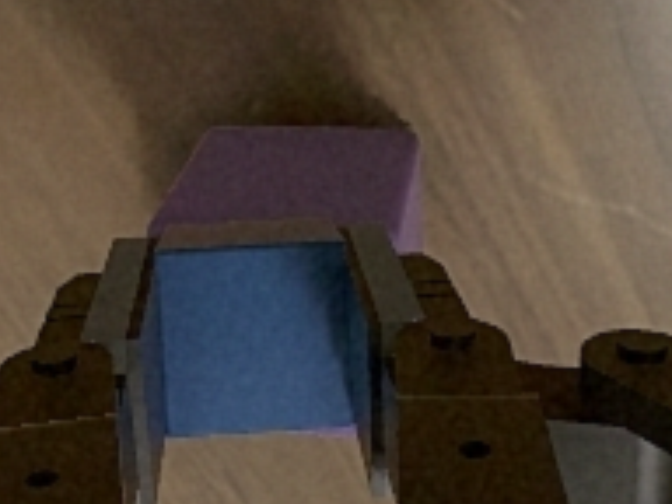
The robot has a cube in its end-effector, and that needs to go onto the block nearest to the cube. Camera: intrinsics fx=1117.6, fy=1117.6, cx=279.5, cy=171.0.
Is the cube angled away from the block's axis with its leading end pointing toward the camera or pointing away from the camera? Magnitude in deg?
Away, 25 deg
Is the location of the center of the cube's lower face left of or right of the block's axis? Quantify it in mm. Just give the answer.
Left, 5 mm
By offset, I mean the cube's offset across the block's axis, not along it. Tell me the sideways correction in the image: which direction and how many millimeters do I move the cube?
Right, 5 mm
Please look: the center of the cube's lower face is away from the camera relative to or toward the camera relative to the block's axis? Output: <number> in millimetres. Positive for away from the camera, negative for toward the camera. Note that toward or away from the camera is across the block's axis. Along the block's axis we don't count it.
-12
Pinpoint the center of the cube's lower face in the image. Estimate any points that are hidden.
(252, 301)
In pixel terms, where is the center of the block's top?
(275, 338)
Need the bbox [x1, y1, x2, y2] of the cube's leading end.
[165, 215, 338, 386]
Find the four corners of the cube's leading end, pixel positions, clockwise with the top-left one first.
(165, 224), (330, 215), (338, 376), (175, 386)
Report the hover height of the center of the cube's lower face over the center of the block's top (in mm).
10 mm
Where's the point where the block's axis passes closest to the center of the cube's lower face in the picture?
(262, 373)
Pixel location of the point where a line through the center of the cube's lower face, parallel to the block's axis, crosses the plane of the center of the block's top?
(266, 268)
